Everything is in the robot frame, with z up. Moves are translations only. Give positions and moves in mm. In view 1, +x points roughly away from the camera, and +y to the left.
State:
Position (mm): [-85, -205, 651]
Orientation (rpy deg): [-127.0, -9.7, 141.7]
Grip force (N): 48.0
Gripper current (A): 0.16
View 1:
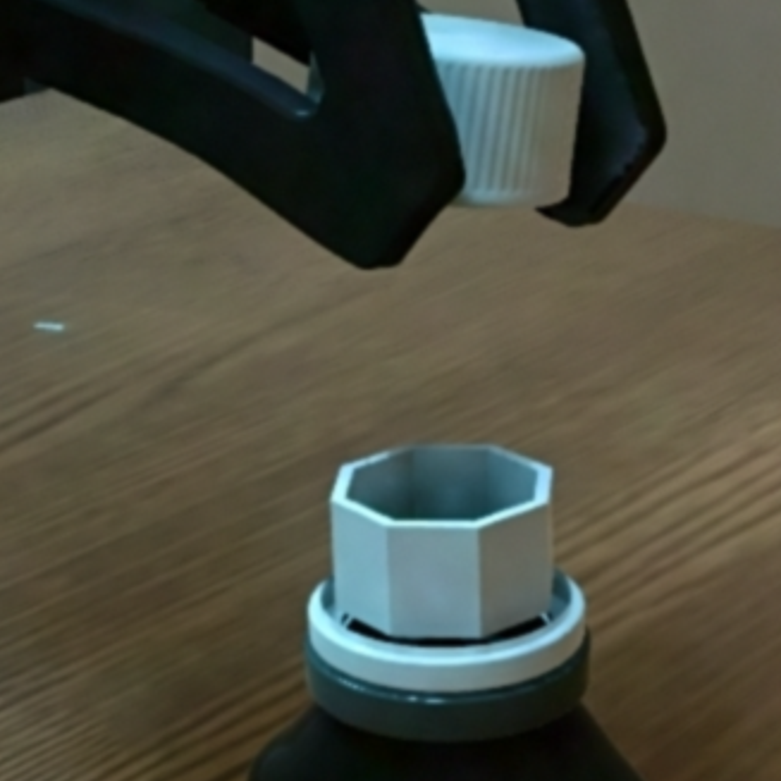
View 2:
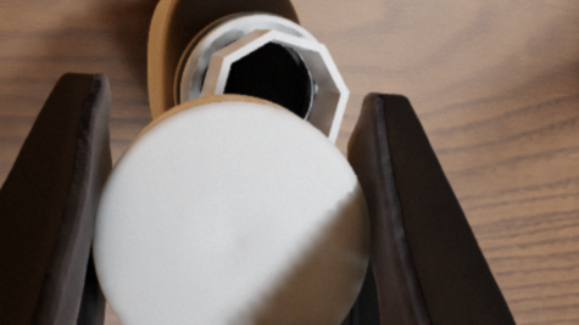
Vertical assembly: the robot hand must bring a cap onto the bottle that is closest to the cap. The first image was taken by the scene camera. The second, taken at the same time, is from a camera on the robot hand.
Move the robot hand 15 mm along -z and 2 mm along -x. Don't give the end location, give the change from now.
[-2, 0, -15]
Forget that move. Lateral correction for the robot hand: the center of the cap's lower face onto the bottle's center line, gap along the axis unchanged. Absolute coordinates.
[-103, -205, 651]
